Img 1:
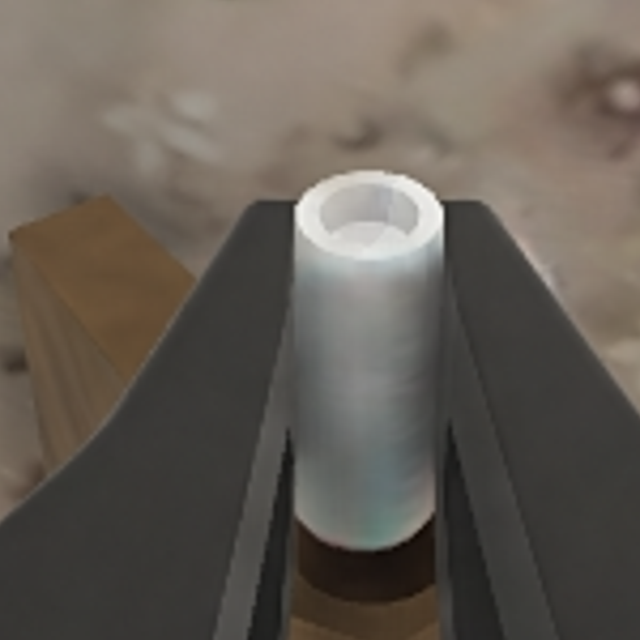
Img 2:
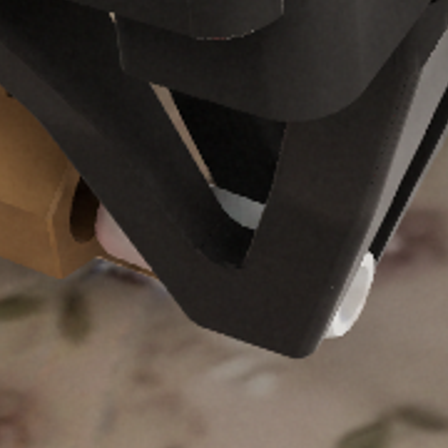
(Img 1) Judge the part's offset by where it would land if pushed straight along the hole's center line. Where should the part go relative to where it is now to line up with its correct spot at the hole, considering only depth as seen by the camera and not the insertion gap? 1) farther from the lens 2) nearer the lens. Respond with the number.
2

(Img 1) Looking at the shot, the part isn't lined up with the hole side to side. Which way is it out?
Left

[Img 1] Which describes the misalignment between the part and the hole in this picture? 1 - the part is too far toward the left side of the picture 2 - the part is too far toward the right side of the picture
1
